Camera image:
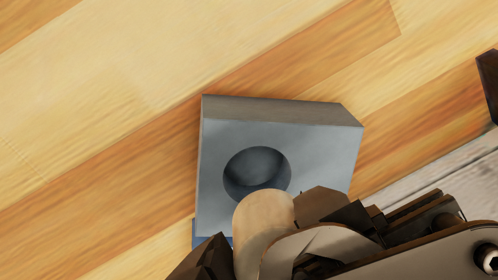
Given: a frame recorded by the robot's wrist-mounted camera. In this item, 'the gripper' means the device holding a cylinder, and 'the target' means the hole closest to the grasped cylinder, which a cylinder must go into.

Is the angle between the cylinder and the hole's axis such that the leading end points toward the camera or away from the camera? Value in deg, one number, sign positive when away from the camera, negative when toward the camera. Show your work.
Leading end at [268, 220]
10 mm back along its center line: [271, 233]
If it were straight, that would be at [272, 236]
The difference has a component of 3.2 px toward the camera
At about 2.09 px/mm, that's 3.2 / 2.09 = 1.5 mm
Its rear end leans asin(1.5 / 10) = 9° that way, so its leading end points away from the camera
So: 9
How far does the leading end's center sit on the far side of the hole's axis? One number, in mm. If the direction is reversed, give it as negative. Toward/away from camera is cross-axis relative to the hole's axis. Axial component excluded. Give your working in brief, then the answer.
Leading end at [268, 220], hole at [257, 177]
Gap along the axis ≈ 26.8 mm
Pushed straight in, it lands at [258, 184]
Its miss has a component of 7.7 px away from the camera
Scale that way ≈ 1.85 px/mm
Offset = 7.7 / 1.85 = 4.2 mm
So: 4.2
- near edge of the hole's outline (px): [249, 147]
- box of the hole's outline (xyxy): [222, 145, 291, 206]
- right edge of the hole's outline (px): [290, 167]
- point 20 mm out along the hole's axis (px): [264, 202]
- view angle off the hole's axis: 32 deg
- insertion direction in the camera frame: [-0.12, -0.42, 0.90]
